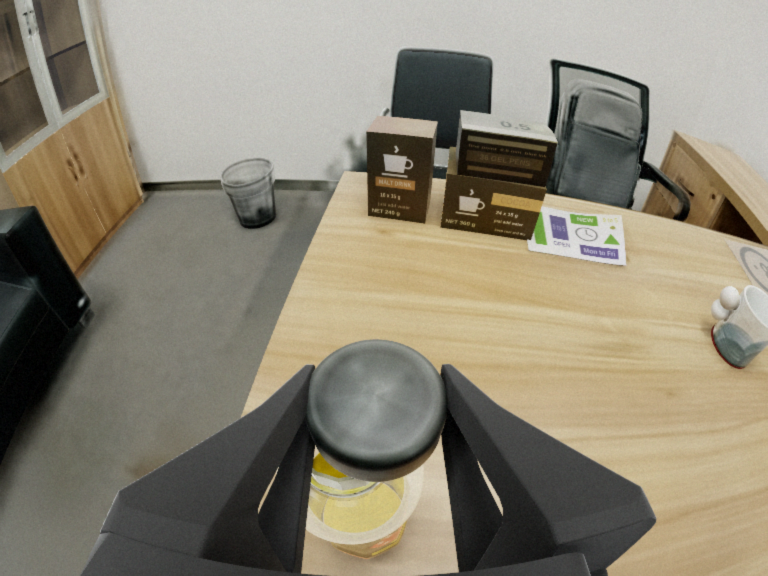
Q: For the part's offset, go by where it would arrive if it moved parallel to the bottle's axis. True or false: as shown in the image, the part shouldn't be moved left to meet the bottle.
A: False
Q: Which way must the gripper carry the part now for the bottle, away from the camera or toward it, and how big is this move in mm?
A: Away from the camera, 3.6 mm.
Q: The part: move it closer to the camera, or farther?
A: Farther
